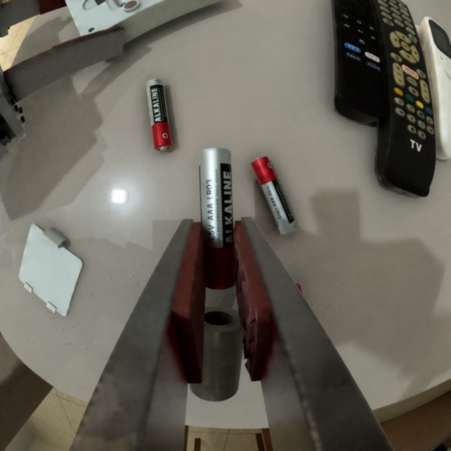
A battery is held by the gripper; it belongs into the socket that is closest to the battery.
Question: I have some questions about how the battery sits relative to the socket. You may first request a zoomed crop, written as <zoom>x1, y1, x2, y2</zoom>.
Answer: <zoom>90, 160, 320, 390</zoom>
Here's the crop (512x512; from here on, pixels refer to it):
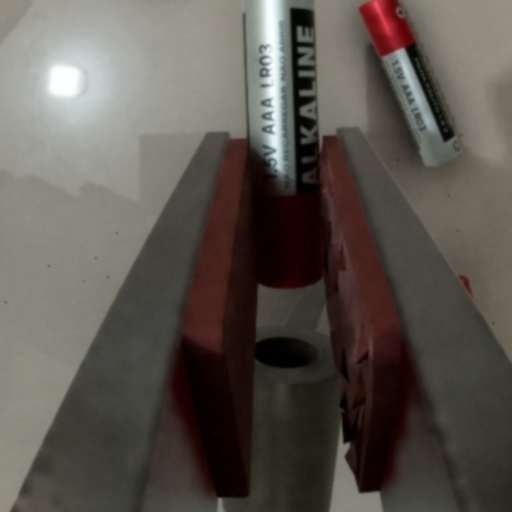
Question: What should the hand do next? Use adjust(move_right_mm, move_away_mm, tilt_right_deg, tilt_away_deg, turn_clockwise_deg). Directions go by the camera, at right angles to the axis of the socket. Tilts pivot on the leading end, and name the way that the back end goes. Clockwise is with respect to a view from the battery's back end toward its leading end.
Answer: adjust(-0.1, 2.8, 6, 1, 0)
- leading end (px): (289, 284)
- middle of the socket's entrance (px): (284, 351)
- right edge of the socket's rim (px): (318, 353)
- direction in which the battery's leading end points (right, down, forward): [0.04, 0.99, 0.10]
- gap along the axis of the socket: 12.8 mm
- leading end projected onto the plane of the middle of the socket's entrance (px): (284, 360)
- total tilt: 6°
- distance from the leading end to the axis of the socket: 2.8 mm
